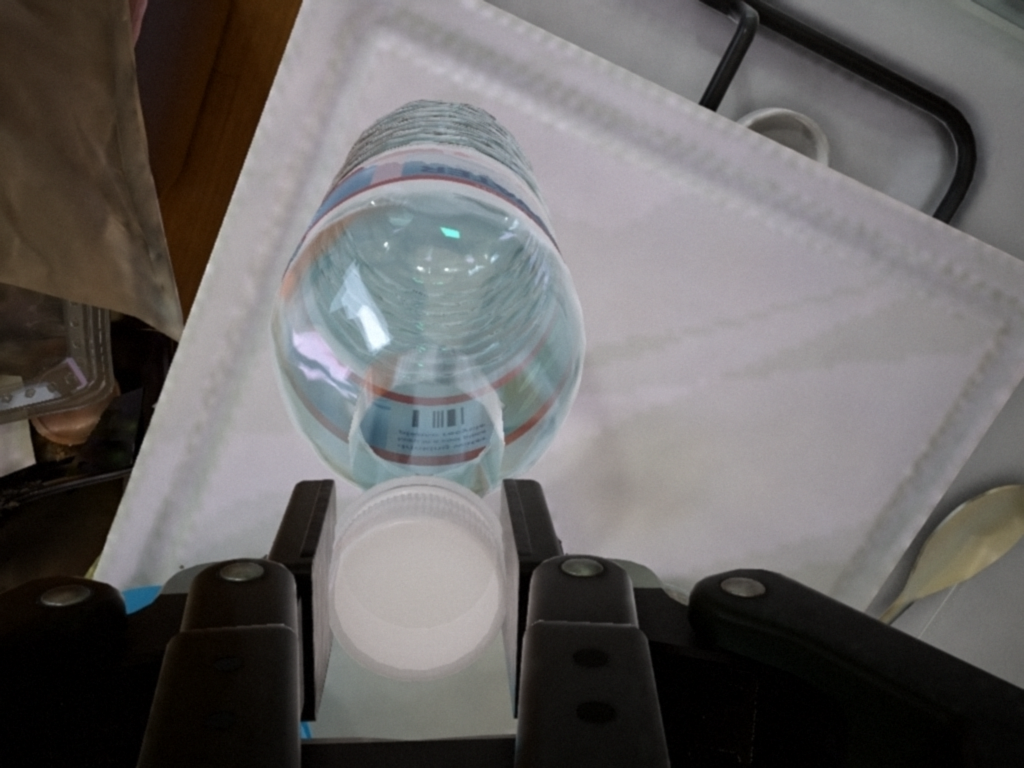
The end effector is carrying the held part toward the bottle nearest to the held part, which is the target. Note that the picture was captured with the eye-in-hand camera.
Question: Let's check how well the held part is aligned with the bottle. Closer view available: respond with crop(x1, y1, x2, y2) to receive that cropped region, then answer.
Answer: crop(190, 210, 740, 760)
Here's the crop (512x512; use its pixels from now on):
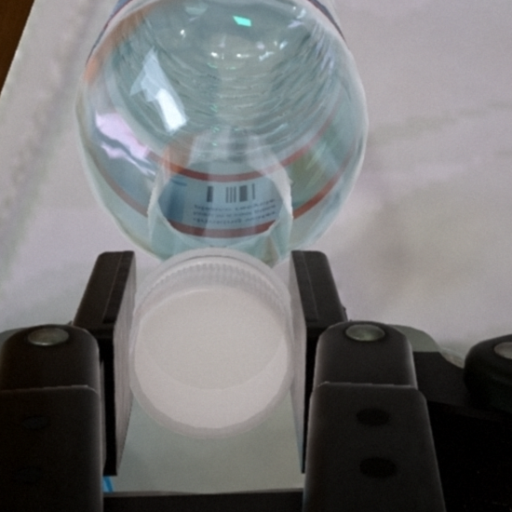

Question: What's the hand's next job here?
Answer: Swing the held part's tail end 7 deg further from the camera, pivoting on its leading end. Shift the held part 0.6 mm to the right and 16.1 mm nearer to the camera. Then push it straight on.

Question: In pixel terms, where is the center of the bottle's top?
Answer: [220, 227]

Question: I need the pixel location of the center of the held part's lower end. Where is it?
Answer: [212, 325]

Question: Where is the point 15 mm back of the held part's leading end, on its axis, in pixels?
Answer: [211, 365]

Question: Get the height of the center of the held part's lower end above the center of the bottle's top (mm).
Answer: 5.1 mm

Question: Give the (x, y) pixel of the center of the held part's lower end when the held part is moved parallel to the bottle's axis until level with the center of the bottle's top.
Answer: [213, 310]
